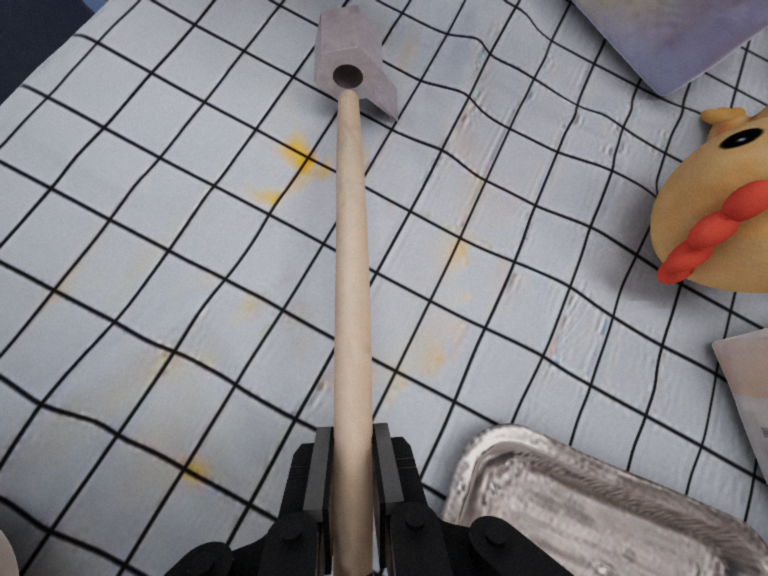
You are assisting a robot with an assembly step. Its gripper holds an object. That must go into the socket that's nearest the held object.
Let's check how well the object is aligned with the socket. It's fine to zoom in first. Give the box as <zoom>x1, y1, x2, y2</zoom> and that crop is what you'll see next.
<zoom>250, 30, 390, 170</zoom>
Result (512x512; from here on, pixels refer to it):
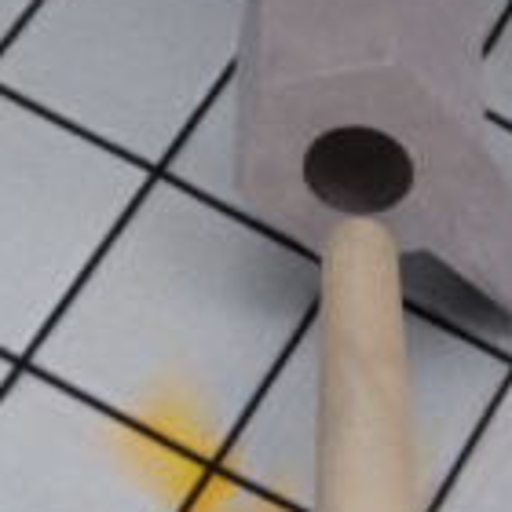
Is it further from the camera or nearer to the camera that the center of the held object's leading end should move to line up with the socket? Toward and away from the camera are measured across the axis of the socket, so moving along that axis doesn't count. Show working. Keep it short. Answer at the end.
Leading end at (360, 249), socket at (358, 172)
Gap along the axis ≈ 12.6 mm
Pushed straight in, it lands at (359, 182)
Its miss has a component of 9.8 px further from the camera
Scale that way ≈ 5.14 px/mm
Offset = 9.8 / 5.14 = 1.9 mm
Final answer: nearer
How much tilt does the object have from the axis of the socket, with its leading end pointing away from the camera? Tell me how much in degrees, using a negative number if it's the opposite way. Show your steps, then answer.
Leading end at (360, 249)
30 mm back along its center line: (361, 380)
If it were straight, that would be at (362, 416)
The difference has a component of 30.5 px nearer to the camera
At about 4.31 px/mm, that's 30.5 / 4.31 = 7.1 mm
Its back end leans asin(7.1 / 30) = 14° that way, so its leading end points further from the camera
Final answer: 14
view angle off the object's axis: 34°
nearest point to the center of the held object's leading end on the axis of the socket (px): (359, 240)
